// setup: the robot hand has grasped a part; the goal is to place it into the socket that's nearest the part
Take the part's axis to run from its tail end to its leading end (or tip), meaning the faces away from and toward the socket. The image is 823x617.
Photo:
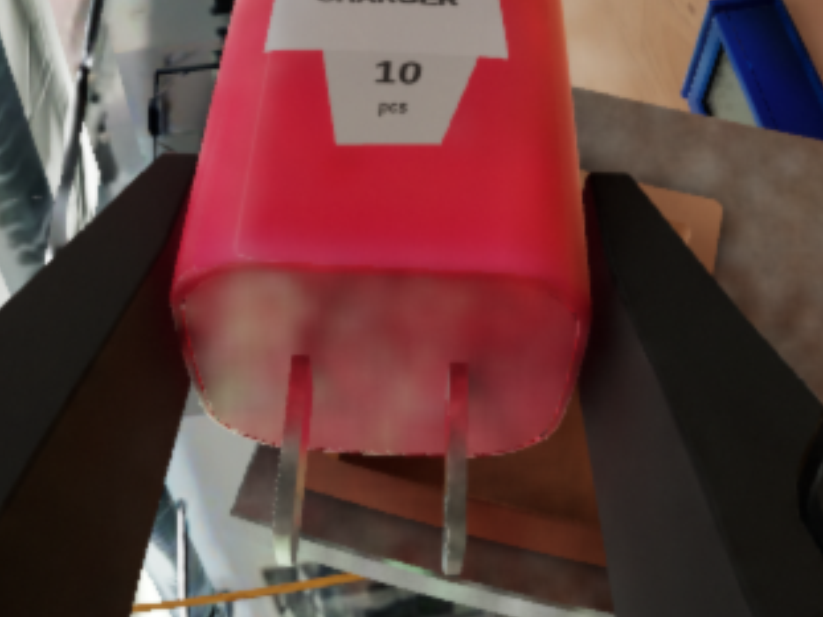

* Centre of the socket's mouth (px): [520, 338]
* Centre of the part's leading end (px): [390, 295]
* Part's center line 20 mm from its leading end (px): [390, 178]
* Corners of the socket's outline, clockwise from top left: [424, 162], [691, 224], [629, 534], [323, 455]
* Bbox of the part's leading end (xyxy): [252, 154, 511, 461]
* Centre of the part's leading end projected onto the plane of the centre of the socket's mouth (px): [393, 327]

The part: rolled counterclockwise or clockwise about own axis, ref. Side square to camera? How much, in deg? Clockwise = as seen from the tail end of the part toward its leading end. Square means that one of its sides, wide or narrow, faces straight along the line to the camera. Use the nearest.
Clockwise, 3°

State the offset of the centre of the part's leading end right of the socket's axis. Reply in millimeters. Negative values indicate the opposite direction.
-14.4

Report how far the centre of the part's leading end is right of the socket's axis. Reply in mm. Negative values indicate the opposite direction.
-14.4

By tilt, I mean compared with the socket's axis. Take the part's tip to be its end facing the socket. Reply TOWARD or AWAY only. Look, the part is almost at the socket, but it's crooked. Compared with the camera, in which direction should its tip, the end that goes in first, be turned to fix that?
AWAY

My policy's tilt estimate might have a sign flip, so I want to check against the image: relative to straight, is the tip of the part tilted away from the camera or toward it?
The tip is tilted toward the camera.

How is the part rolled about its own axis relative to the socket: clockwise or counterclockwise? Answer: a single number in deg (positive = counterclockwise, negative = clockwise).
15
